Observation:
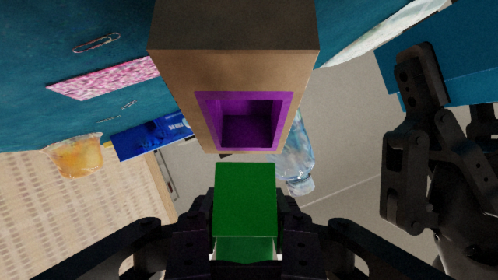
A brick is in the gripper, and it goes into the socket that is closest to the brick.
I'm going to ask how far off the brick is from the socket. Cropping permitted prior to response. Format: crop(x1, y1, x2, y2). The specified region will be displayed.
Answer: crop(80, 0, 360, 280)
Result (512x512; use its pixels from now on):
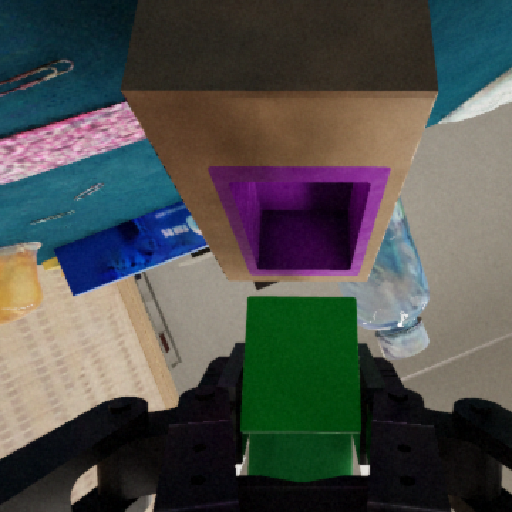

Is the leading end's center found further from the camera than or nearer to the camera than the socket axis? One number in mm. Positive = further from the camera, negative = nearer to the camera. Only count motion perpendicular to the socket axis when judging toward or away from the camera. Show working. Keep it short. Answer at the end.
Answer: Leading end at (301, 320), socket at (302, 235)
Gap along the axis ≈ 23.1 mm
Pushed straight in, it lands at (302, 258)
Its miss has a component of 22.5 px further from the camera
Scale that way ≈ 1.1 px/mm
Offset = 22.5 / 1.1 = 20.5 mm
So: 20.5

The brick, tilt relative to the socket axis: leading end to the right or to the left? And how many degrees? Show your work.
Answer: Leading end at (301, 320)
30 mm back along its center line: (300, 413)
If it were straight, that would be at (300, 413)
The difference has a component of 0.5 px to the right
At about 3.12 px/mm, that's 0.5 / 3.12 = 0.2 mm
Its rear end leans asin(0.2 / 30) = 0° that way
So: 0°

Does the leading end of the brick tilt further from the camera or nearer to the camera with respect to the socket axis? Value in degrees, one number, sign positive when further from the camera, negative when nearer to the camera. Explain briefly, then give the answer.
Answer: If it were straight, the brick would be seen about 77° from end-on
It's seen about 77° from end-on
Its rear end leans 77 - 77 = 0°
So: 0
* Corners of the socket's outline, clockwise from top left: (228, 182), (371, 182), (350, 270), (258, 269)
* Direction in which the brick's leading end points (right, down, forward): [0.00, -0.93, 0.36]
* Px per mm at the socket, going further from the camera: 1.2
